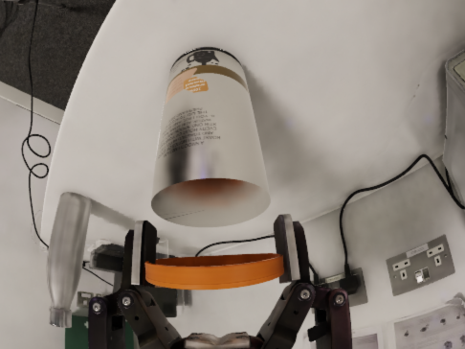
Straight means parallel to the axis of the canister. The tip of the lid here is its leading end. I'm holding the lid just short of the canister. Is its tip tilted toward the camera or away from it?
Toward the camera.
